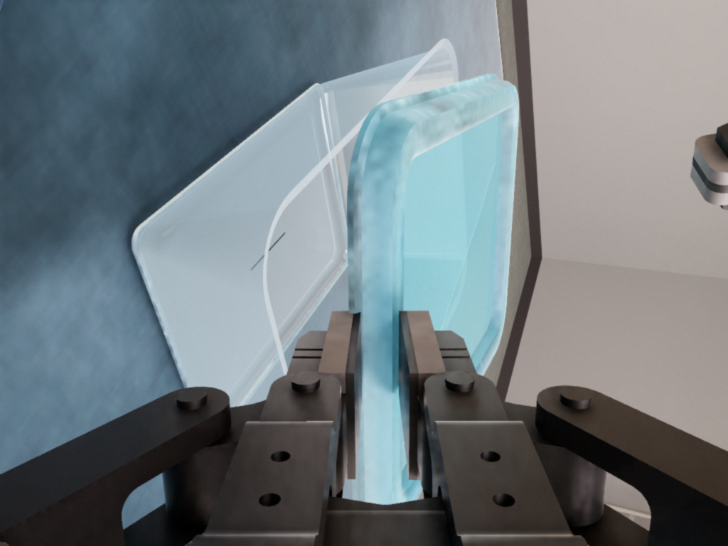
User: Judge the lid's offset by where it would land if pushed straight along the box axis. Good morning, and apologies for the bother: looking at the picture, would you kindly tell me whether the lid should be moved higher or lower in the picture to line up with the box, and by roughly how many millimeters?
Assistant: Lower, by 1.8 mm
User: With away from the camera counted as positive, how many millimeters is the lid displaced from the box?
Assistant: 9.4 mm
